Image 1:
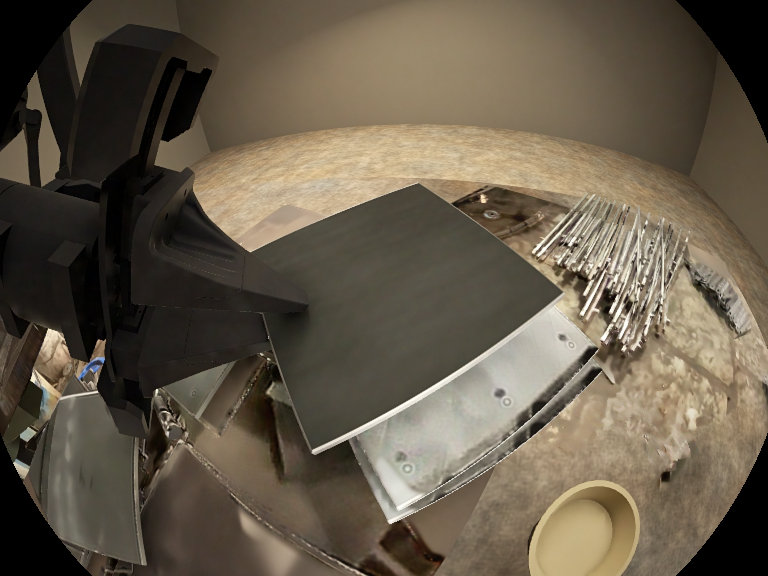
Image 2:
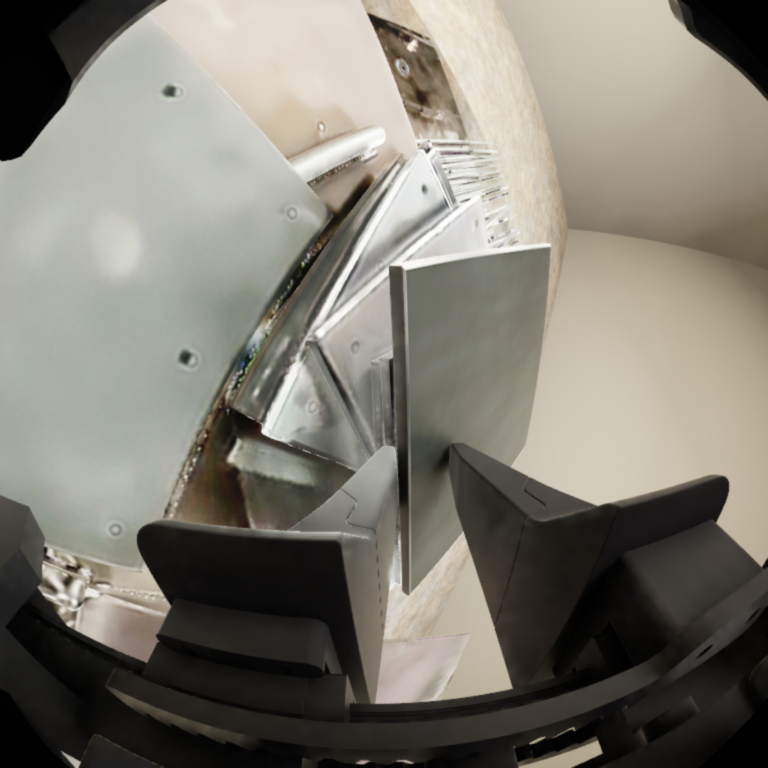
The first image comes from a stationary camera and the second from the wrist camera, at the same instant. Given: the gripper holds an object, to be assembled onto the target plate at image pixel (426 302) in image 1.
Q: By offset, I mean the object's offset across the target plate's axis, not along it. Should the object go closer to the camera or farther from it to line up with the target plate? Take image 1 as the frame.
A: Closer
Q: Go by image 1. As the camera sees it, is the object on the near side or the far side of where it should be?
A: the far side
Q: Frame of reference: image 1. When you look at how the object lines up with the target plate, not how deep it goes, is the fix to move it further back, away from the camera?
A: No
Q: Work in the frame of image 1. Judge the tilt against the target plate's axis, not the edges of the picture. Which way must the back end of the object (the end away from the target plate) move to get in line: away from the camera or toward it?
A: Away from the camera
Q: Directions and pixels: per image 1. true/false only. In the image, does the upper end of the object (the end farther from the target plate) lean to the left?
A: true
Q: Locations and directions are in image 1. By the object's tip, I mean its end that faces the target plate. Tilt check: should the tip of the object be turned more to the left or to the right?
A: left
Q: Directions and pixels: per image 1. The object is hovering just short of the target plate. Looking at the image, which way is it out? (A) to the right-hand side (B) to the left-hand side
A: B
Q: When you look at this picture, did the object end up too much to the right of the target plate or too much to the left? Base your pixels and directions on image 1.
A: left
